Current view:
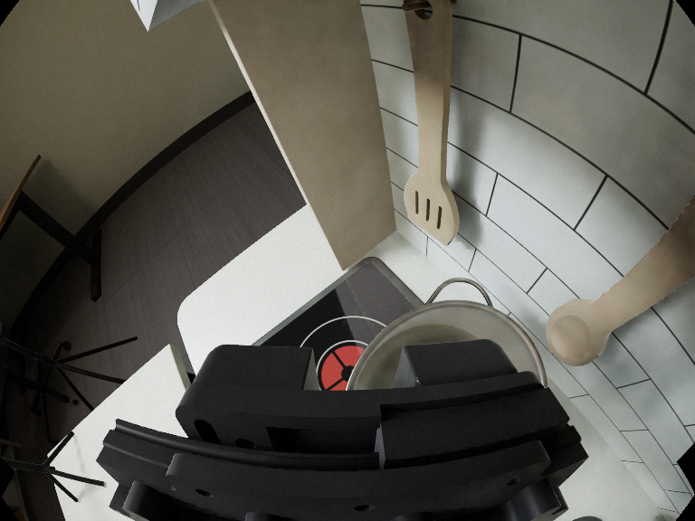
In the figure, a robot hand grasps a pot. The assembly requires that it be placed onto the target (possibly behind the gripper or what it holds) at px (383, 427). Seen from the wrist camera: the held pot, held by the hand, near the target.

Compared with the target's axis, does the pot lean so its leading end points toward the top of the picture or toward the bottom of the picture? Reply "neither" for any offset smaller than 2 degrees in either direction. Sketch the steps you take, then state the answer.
Leading end at (429, 402)
10 mm back along its center line: (434, 404)
If it were straight, that would be at (430, 402)
The difference has a component of 2.2 px toward the bottom of the picture
At about 1.48 px/mm, that's 2.2 / 1.48 = 1.5 mm
Its tail end leans asin(1.5 / 10) = 9° that way, so its leading end points toward the top of the picture
=> up

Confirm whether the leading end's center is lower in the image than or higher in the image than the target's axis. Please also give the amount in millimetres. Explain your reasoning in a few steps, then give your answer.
Leading end at (429, 402), target at (383, 427)
Gap along the axis ≈ 42.0 mm
Pushed straight on, it lands at (426, 403)
Its miss has a component of 20.9 px toward the top of the picture
Scale that way ≈ 1.17 px/mm
Offset = 20.9 / 1.17 = 17.9 mm
=> higher, 17.9 mm

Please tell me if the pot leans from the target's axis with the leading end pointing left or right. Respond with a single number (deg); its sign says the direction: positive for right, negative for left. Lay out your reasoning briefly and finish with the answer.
Leading end at (429, 402)
10 mm back along its center line: (434, 404)
If it were straight, that would be at (430, 402)
The difference has a component of 3.7 px right
At about 1.53 px/mm, that's 3.7 / 1.53 = 2.4 mm
Its tail end leans asin(2.4 / 10) = 14° that way, so its leading end points left
=> -14
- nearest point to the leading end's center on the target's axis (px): (377, 430)
